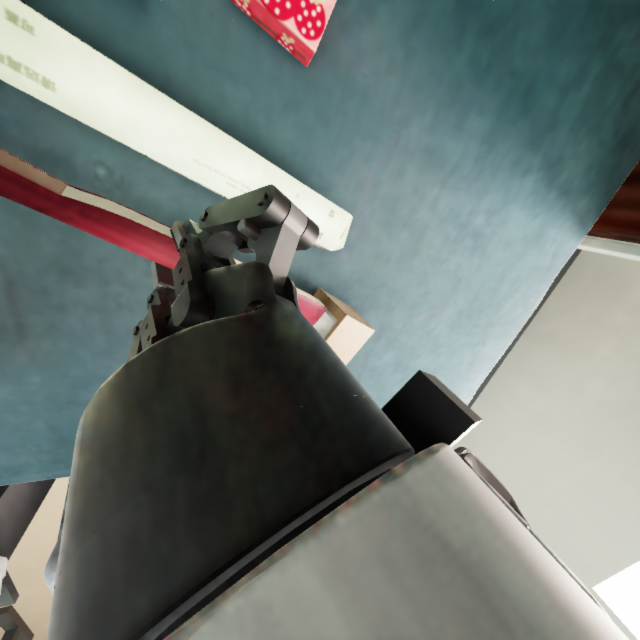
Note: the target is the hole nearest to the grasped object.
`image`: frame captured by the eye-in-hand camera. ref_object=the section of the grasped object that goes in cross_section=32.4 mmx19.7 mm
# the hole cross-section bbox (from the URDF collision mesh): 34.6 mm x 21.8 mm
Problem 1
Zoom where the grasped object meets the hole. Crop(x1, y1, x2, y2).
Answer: crop(280, 260, 380, 360)
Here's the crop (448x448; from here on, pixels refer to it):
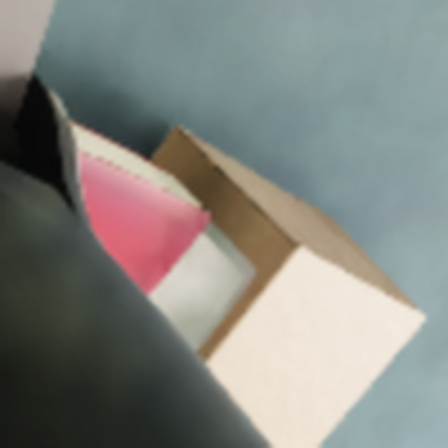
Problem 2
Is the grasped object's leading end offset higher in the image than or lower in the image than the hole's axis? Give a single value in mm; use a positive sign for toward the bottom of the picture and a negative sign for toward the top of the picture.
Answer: -11.0
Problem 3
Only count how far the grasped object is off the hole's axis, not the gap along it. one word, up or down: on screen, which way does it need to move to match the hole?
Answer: down
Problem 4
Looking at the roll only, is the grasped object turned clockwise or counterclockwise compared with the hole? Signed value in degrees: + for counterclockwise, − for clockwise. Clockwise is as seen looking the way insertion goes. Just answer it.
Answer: -1.3
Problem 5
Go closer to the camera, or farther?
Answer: Closer.
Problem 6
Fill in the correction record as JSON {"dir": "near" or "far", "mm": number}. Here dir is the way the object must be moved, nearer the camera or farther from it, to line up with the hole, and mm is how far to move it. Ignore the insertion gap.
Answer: {"dir": "near", "mm": 7.6}
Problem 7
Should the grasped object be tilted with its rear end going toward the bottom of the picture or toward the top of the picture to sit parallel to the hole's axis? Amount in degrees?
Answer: Up, 0.5 deg
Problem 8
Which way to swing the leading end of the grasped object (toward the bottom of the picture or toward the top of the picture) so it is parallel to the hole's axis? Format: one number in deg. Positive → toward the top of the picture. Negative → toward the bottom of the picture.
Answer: -0.5
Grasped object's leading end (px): (153, 246)
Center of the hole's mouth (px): (180, 307)
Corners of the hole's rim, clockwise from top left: (200, 229), (246, 278), (159, 387), (120, 334)
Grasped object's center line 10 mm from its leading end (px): (127, 234)
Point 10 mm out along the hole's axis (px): (154, 296)
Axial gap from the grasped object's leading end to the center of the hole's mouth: 9.8 mm
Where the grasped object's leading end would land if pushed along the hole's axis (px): (179, 258)
